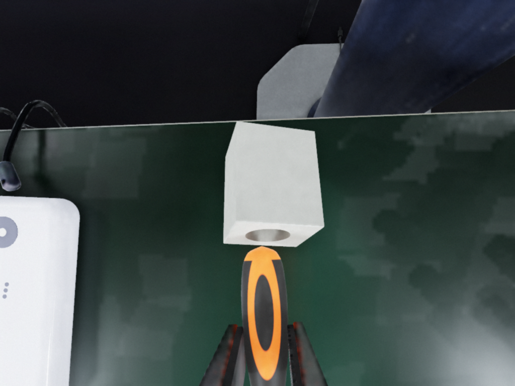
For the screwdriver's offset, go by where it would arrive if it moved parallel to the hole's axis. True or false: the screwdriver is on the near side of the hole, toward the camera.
True

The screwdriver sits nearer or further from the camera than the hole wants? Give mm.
Nearer, 3 mm.

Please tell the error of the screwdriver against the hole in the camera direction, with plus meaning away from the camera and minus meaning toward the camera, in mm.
-3 mm

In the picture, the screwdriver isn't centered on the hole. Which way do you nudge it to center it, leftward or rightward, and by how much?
Rightward, 3 mm

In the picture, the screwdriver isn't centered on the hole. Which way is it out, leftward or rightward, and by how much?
Leftward, 3 mm

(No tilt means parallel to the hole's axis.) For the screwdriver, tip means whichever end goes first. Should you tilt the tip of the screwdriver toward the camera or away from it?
away

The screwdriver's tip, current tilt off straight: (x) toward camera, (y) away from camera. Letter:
x
